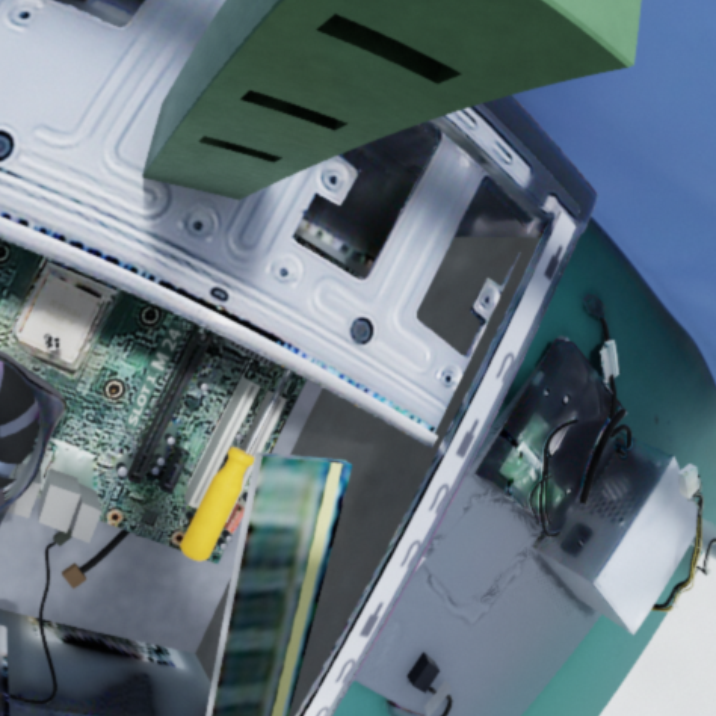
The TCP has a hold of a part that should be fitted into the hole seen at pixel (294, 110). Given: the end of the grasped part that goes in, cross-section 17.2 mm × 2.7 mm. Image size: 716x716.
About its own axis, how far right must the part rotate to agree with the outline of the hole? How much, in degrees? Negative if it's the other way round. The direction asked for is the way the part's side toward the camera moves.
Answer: -4
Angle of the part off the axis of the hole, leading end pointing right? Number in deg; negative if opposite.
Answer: -1
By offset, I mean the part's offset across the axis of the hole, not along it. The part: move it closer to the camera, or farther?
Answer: Farther
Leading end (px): (305, 457)
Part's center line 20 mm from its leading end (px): (281, 566)
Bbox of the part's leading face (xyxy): [256, 450, 352, 464]
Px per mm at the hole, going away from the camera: 1.7
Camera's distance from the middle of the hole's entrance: 12.8 cm
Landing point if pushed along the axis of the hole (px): (397, 89)
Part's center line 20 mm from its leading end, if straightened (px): (279, 566)
